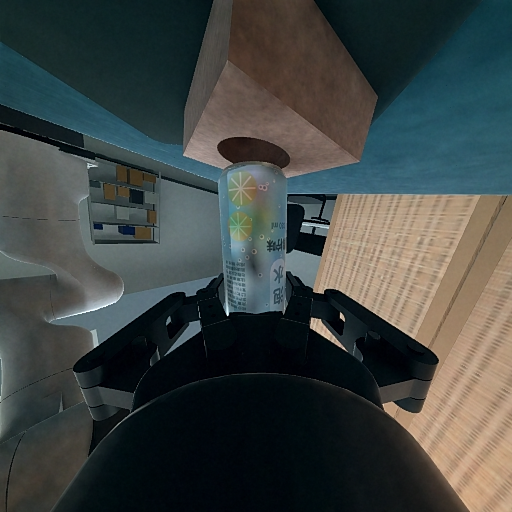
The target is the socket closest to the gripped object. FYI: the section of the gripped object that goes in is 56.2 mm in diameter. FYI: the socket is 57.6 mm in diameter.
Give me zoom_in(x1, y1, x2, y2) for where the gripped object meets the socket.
zoom_in(110, 100, 400, 390)
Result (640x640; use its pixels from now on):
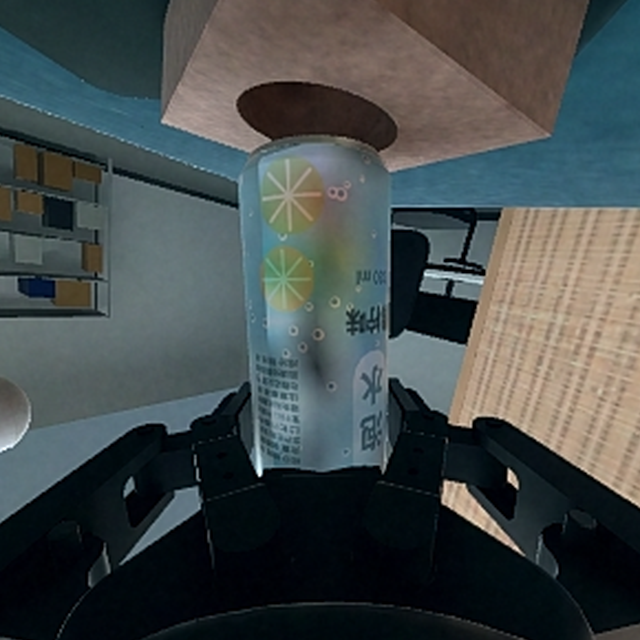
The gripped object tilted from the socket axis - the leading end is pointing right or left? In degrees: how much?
left, 9.2°
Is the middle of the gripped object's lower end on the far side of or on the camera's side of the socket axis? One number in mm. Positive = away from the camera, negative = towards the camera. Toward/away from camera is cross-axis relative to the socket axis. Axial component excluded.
-0.2
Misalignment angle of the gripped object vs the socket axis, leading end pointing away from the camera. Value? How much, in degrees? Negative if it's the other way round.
2.7
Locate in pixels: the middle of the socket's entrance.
(317, 127)
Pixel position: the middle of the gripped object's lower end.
(314, 162)
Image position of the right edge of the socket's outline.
(395, 142)
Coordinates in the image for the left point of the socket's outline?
(236, 110)
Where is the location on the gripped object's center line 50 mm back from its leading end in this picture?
(316, 300)
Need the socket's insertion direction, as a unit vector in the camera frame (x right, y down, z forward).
[0.15, -0.96, -0.22]
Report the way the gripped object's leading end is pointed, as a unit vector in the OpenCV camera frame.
[-0.01, -0.98, -0.19]
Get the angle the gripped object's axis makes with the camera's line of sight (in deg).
72.1°
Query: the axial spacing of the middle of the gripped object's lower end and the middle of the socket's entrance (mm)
11.7 mm
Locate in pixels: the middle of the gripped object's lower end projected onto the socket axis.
(313, 162)
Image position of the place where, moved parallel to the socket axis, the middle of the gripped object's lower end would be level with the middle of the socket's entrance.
(319, 127)
